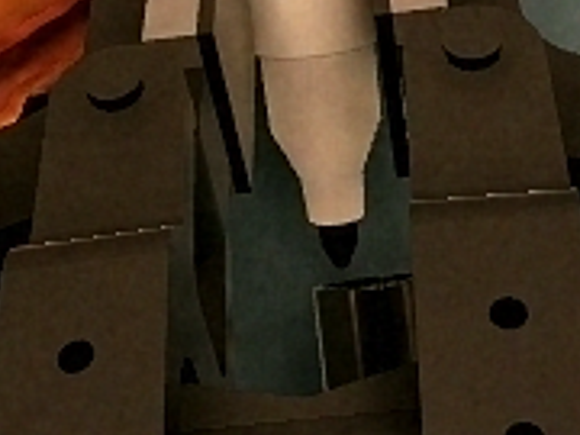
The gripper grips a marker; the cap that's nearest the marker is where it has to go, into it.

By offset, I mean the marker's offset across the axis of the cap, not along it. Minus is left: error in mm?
-3.4 mm

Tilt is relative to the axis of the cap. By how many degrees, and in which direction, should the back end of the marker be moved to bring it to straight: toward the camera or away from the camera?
15.7°, away from the camera

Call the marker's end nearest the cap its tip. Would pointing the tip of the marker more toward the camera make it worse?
No
